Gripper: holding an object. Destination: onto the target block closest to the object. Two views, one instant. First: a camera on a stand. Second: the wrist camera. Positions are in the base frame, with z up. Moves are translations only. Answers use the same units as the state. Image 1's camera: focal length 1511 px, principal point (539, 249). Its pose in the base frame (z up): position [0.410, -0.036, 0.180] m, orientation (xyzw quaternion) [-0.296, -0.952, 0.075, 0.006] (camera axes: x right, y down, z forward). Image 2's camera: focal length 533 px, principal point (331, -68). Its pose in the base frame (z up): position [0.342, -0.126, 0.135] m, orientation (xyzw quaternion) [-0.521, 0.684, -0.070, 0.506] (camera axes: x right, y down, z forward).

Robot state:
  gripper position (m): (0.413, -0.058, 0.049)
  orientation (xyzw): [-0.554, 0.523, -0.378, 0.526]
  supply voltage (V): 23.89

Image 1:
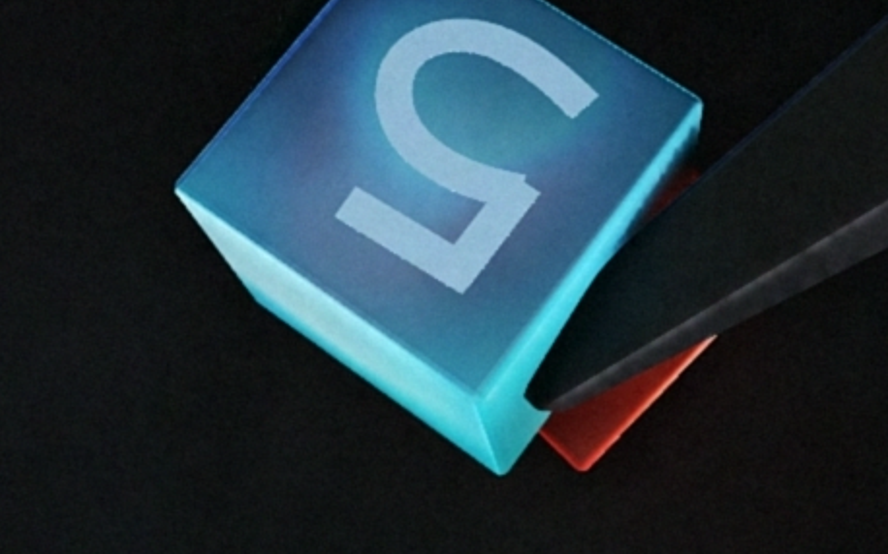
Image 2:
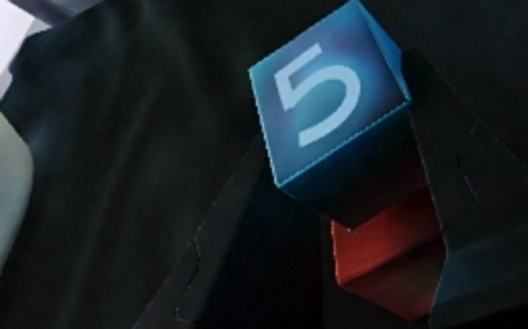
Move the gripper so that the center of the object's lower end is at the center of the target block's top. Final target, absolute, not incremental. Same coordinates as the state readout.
(0.404, -0.053, 0.044)
